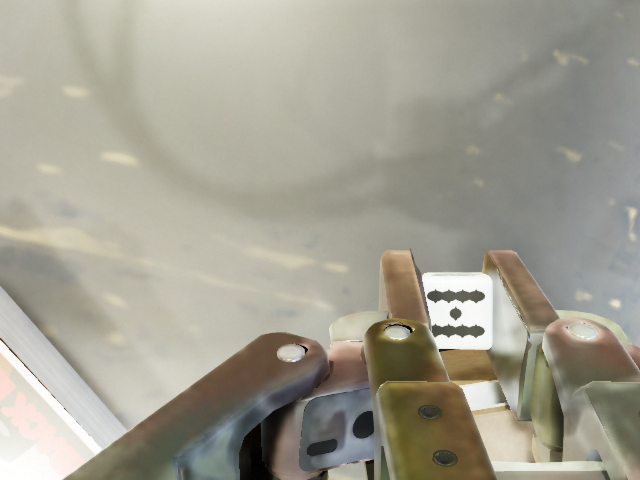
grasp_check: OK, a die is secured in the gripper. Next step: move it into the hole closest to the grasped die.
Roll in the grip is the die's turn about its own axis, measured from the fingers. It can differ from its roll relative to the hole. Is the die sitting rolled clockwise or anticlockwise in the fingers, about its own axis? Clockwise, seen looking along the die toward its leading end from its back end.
Clockwise
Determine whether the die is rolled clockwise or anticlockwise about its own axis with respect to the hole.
Clockwise
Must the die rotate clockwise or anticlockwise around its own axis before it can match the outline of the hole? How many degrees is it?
Anticlockwise, 9°
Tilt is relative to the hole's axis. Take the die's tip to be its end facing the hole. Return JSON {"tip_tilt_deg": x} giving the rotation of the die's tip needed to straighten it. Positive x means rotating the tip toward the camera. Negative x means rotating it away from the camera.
{"tip_tilt_deg": -2}
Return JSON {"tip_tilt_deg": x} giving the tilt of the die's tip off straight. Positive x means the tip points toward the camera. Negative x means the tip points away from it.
{"tip_tilt_deg": 2}
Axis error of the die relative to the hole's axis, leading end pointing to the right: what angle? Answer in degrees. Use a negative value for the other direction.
-8
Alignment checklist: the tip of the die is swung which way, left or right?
left
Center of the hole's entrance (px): (482, 394)
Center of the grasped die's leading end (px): (455, 344)
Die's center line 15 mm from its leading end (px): (455, 277)
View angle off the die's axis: 81°
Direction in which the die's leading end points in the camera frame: [0.01, 1.00, 0.02]
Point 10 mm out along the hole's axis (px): (475, 351)
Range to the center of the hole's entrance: 17.3 cm
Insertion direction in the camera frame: [0.16, 0.99, 0.03]
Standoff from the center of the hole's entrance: 0.0123 m
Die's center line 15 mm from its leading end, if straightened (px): (445, 278)
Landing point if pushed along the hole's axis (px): (463, 397)
